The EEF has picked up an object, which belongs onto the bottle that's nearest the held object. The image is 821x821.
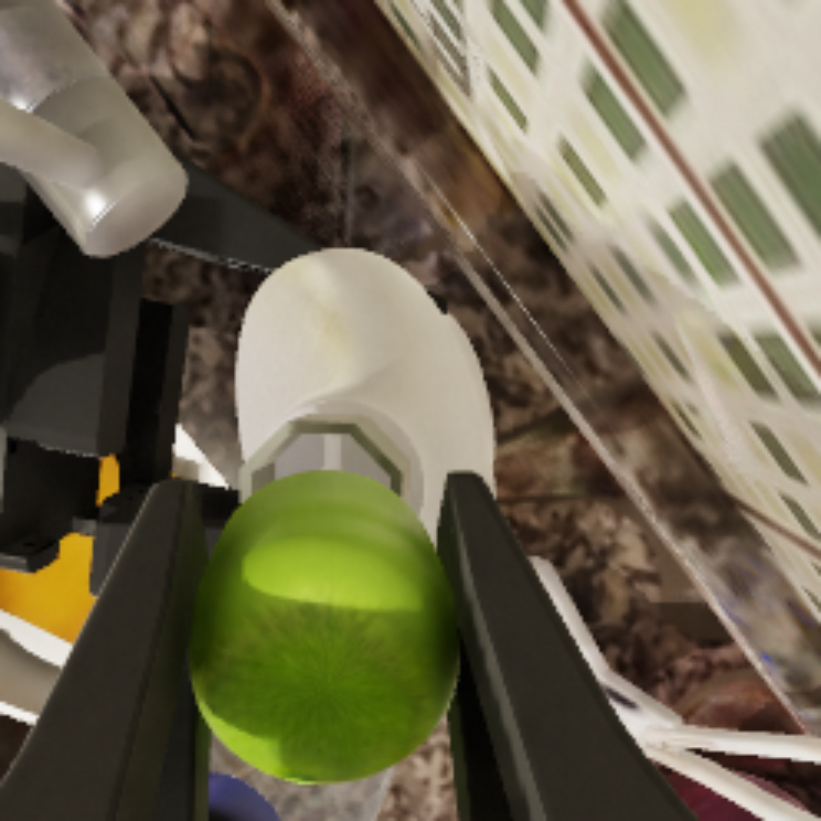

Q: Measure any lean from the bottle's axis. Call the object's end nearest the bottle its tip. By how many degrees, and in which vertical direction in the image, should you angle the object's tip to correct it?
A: 4° down

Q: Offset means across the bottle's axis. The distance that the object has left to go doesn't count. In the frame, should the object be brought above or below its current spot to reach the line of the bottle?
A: Above

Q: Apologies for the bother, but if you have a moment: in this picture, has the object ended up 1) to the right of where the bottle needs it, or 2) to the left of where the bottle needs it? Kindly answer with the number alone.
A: 1

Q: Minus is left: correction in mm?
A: -1 mm

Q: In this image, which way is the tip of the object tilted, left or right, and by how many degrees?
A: Left, 11 degrees
